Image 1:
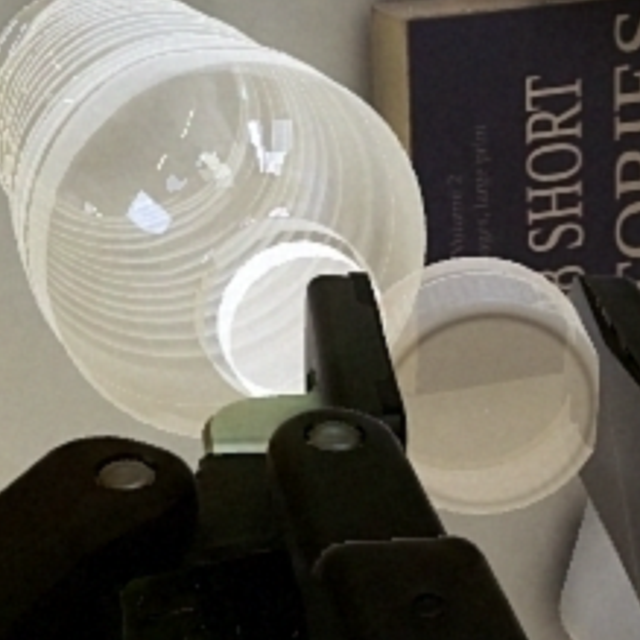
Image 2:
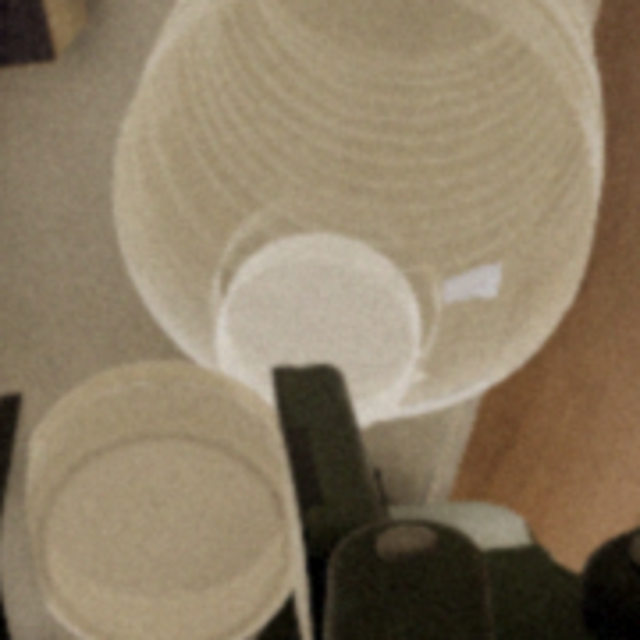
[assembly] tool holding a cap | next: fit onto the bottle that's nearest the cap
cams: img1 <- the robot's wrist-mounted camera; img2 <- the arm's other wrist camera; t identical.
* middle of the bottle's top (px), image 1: [308, 334]
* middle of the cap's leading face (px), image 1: [468, 366]
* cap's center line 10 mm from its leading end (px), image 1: [484, 406]
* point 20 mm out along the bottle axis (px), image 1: [357, 390]
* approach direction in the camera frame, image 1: [-0.20, -0.23, 0.95]
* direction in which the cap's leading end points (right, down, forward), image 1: [0.01, -0.32, 0.95]
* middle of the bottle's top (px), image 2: [315, 349]
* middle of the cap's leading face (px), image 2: [162, 489]
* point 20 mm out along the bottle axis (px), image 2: [291, 447]
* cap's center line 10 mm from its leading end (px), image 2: [163, 539]
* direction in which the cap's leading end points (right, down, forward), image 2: [0.03, -0.49, 0.87]
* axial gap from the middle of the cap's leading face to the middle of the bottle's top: 23.0 mm
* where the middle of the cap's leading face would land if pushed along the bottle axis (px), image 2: [203, 374]
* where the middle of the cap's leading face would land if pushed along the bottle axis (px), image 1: [400, 305]

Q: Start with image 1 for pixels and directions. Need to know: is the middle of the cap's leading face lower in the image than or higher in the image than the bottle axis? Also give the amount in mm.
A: higher, 3.1 mm

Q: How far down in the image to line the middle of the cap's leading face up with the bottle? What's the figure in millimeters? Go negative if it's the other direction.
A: 3.1

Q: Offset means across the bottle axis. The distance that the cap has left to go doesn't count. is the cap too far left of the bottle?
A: no

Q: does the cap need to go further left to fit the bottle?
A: yes

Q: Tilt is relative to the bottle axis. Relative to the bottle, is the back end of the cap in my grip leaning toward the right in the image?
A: No

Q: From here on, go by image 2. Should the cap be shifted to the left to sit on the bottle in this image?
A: No

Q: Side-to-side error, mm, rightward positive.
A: -10.8 mm
